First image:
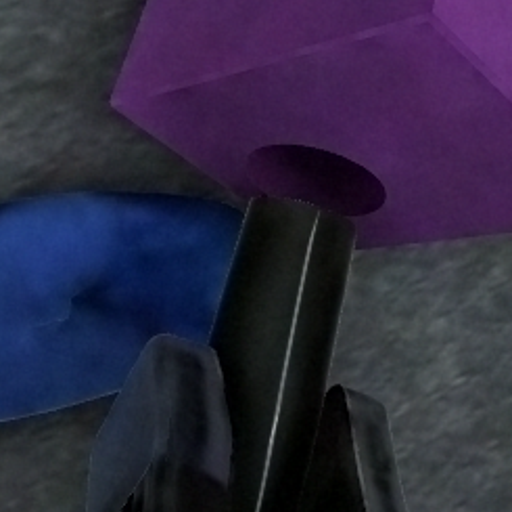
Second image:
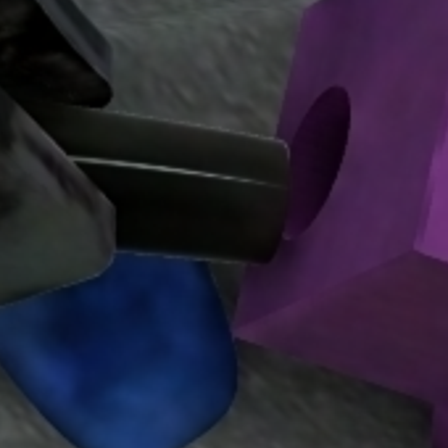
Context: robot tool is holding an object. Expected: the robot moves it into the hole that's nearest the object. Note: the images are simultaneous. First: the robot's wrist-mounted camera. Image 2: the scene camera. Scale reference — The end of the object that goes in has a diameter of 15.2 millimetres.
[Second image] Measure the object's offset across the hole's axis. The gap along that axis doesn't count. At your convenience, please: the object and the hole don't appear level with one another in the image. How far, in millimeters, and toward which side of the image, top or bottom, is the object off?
Toward the bottom, 5.7 mm

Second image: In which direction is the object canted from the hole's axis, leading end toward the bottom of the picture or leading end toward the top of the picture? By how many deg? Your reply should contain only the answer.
Up, 11.4 degrees

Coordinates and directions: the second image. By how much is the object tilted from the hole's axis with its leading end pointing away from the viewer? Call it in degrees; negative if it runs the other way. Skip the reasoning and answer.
-5.4
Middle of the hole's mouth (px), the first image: (314, 182)
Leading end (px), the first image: (304, 213)
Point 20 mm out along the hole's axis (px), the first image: (274, 335)
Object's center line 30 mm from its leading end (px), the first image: (243, 454)
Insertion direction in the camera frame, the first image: [0.25, -0.82, 0.51]
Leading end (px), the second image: (274, 203)
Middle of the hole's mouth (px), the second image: (312, 162)
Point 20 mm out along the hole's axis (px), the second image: (150, 104)
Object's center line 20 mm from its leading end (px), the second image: (100, 179)
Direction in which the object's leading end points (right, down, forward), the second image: [0.97, 0.12, 0.23]
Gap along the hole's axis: 1.5 mm
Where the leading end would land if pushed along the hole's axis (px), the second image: (286, 207)
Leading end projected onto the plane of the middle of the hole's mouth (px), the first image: (306, 202)

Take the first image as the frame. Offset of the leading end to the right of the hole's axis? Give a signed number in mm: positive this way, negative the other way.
-0.2
